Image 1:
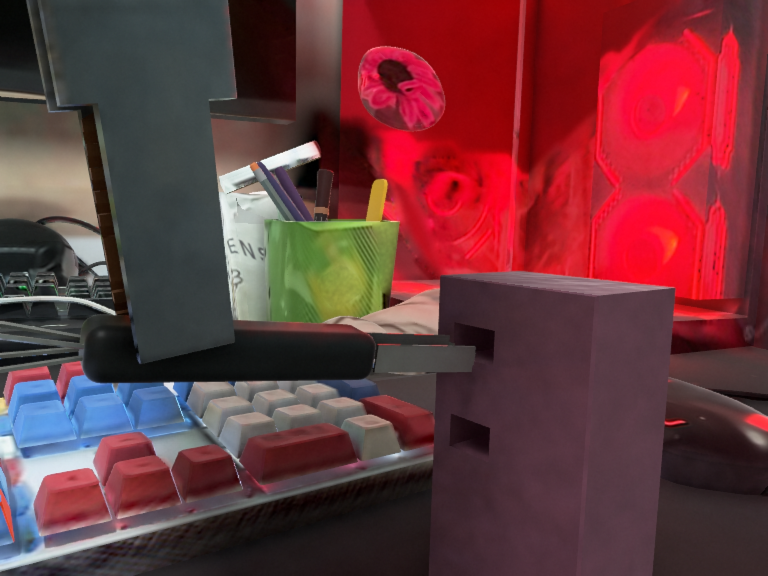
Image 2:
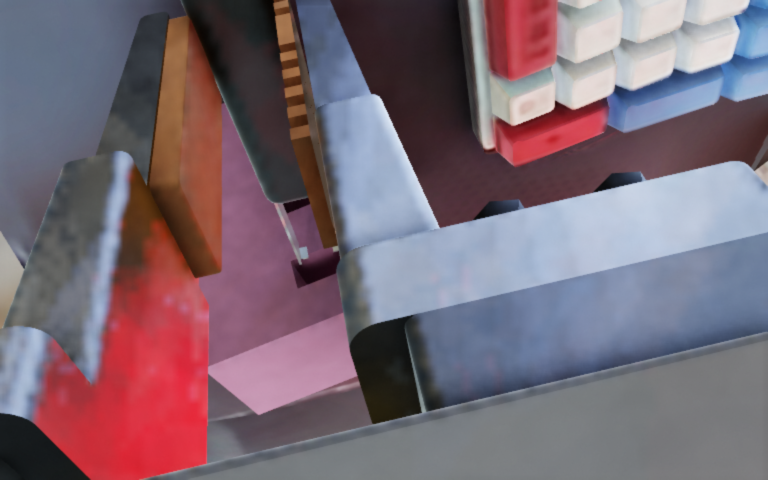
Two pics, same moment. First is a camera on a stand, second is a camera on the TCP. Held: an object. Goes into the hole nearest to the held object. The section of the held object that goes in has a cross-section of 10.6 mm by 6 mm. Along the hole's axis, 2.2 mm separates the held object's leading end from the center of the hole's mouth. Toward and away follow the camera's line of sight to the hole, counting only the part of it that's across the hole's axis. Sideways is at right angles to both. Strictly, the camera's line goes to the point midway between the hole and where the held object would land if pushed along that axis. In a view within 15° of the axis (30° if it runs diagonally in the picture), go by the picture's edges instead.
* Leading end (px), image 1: (461, 353)
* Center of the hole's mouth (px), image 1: (473, 343)
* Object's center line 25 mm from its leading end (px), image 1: (370, 351)
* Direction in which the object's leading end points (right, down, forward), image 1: [0.85, 0.07, 0.52]
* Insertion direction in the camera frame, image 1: [0.78, -0.05, 0.62]
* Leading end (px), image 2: (320, 249)
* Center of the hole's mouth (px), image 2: (319, 264)
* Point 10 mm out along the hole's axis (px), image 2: (304, 242)
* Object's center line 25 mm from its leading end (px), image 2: (299, 189)
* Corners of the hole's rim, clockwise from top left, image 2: (290, 261), (340, 241), (348, 268), (297, 288)
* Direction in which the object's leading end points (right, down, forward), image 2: [0.09, 0.50, 0.86]
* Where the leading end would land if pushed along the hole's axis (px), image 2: (323, 254)
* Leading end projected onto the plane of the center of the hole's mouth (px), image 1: (467, 351)
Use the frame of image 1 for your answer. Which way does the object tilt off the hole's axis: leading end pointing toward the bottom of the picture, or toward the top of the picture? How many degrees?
8° down
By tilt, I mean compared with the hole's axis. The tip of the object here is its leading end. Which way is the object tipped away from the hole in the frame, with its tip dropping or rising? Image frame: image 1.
dropping
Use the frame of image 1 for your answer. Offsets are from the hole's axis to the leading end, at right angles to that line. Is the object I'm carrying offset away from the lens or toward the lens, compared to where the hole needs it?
It's offset away from the lens.
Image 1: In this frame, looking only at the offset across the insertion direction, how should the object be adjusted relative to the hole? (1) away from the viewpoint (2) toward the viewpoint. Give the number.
2
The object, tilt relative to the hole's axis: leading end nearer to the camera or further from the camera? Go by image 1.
Nearer
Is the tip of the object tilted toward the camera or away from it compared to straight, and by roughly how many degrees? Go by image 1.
Toward the camera, 6°
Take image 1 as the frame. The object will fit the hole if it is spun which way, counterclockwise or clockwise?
counterclockwise
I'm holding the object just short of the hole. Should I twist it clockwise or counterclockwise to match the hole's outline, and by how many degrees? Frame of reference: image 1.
Counterclockwise, 5 degrees.
